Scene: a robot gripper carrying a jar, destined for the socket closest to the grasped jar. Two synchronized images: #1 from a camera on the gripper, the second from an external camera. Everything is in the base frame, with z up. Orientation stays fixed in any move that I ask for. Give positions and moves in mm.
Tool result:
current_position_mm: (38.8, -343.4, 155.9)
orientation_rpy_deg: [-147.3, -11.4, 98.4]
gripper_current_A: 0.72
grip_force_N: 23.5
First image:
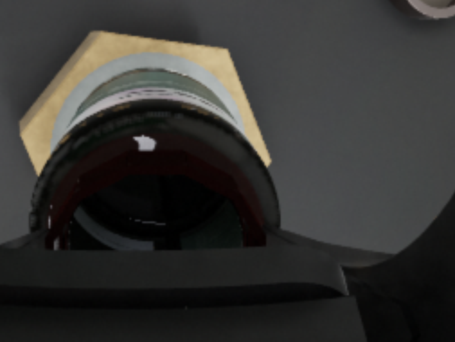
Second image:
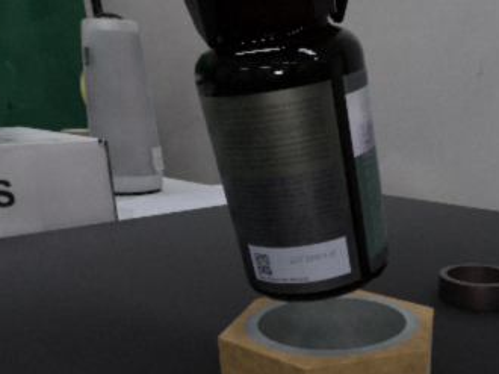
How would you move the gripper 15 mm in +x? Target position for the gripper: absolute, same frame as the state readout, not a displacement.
(53.8, -343.4, 155.9)
